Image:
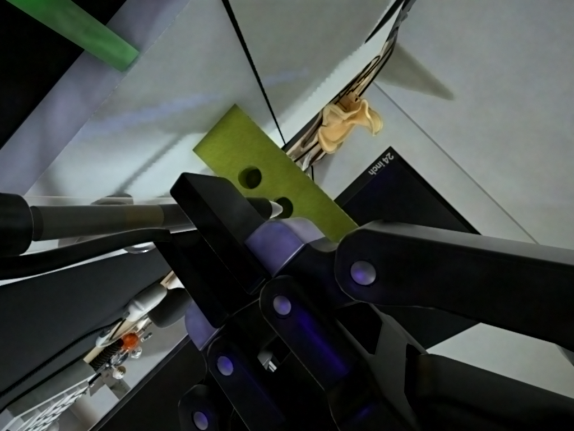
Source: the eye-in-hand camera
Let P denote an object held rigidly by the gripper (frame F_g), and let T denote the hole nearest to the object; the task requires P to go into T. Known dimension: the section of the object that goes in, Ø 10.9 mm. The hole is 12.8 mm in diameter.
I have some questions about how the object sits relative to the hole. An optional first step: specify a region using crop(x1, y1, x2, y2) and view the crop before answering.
crop(210, 150, 310, 250)
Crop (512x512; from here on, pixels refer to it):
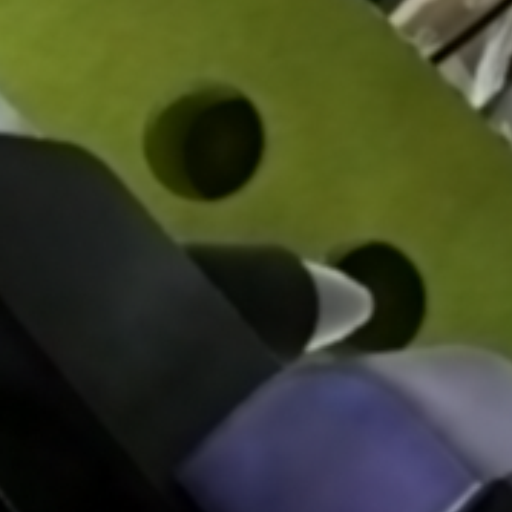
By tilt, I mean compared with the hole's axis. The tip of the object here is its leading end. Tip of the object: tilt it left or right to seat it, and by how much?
Left by 19.5°
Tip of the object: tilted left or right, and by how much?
Right by 19.5°
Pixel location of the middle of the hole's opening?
(363, 301)
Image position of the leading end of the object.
(355, 304)
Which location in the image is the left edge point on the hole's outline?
(300, 301)
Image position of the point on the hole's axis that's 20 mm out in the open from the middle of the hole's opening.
(337, 305)
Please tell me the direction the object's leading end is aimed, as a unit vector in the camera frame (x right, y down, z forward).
[0.42, -0.04, 0.91]
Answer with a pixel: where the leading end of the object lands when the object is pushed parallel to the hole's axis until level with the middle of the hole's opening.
(364, 302)
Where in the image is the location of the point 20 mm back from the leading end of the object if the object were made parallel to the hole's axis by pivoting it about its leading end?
(326, 309)
